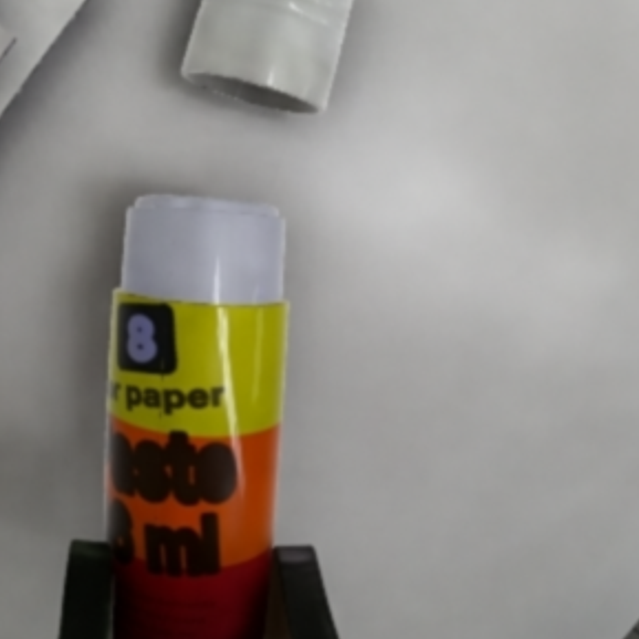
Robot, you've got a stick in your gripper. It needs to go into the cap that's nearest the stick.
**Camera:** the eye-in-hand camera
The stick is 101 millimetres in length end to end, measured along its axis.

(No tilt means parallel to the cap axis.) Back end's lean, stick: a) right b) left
a
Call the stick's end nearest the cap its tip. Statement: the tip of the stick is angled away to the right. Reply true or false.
false
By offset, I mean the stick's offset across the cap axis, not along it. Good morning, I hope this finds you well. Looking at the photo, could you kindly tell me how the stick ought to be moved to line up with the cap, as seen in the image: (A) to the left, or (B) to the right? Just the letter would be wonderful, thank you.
B
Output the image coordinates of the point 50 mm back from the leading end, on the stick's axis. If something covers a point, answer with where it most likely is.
(191, 480)
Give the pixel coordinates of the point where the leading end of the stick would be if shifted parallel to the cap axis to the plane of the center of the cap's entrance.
(241, 82)
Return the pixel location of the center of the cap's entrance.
(251, 94)
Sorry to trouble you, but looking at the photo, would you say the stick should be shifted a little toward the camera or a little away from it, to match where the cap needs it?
away
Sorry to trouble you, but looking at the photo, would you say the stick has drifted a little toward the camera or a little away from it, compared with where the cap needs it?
toward
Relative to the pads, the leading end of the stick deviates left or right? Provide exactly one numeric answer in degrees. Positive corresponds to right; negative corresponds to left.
-1
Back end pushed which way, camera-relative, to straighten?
Away from the camera.
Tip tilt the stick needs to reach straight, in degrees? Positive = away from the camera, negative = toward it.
-9°
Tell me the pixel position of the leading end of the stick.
(207, 203)
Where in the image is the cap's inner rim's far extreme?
(248, 102)
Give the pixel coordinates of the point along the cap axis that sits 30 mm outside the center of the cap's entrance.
(209, 243)
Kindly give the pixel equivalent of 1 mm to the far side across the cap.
0.7
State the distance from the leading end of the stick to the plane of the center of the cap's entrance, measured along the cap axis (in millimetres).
21.9 mm
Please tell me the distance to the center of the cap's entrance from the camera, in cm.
11.0 cm
